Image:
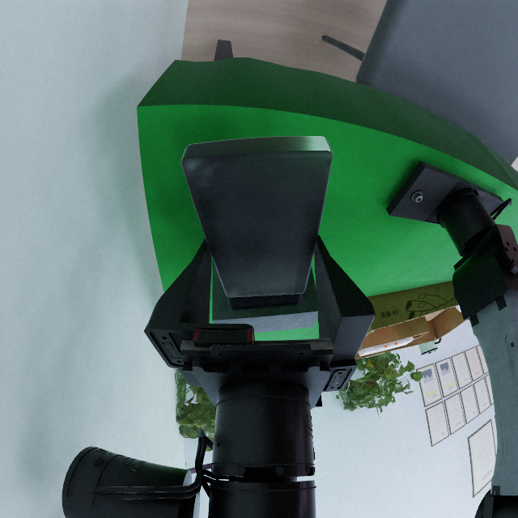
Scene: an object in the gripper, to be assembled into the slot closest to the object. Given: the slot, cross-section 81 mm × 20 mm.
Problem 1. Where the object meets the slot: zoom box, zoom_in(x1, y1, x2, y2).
zoom_in(170, 100, 410, 340)
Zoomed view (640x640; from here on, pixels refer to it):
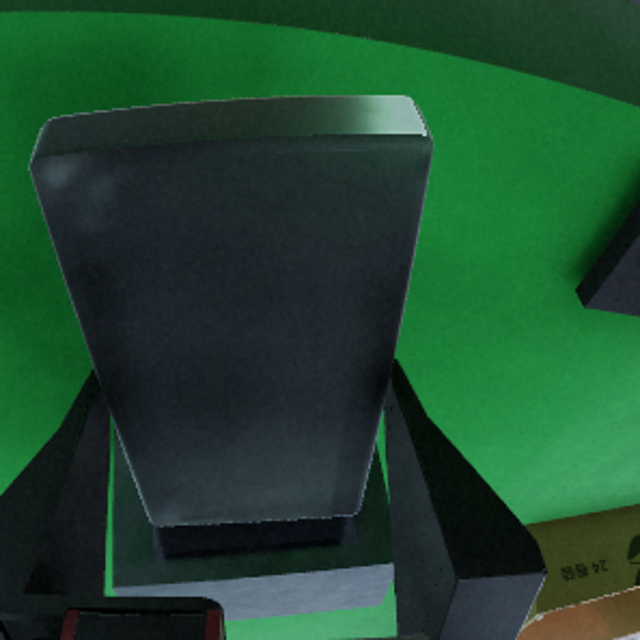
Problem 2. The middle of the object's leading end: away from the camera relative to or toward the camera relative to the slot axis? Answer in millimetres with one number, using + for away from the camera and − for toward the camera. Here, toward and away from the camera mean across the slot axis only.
3
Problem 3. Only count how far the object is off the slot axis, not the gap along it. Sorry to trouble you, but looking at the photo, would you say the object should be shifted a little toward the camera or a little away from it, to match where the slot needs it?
toward
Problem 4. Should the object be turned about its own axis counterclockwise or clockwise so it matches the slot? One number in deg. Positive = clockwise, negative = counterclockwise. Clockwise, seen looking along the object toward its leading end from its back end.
-2.4
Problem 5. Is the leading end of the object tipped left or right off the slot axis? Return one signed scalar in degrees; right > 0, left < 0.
1.3
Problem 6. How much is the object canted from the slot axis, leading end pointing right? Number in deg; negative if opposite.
1.3
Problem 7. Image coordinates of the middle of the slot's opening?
(253, 530)
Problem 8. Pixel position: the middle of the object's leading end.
(254, 502)
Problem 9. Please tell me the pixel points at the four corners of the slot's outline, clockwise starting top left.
(152, 515), (349, 499), (357, 543), (153, 560)
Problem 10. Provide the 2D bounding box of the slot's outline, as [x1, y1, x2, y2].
[152, 499, 357, 560]
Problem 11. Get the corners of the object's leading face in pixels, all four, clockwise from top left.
(153, 487), (352, 476), (357, 516), (152, 528)
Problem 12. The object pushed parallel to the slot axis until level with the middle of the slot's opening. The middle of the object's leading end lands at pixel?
(254, 522)
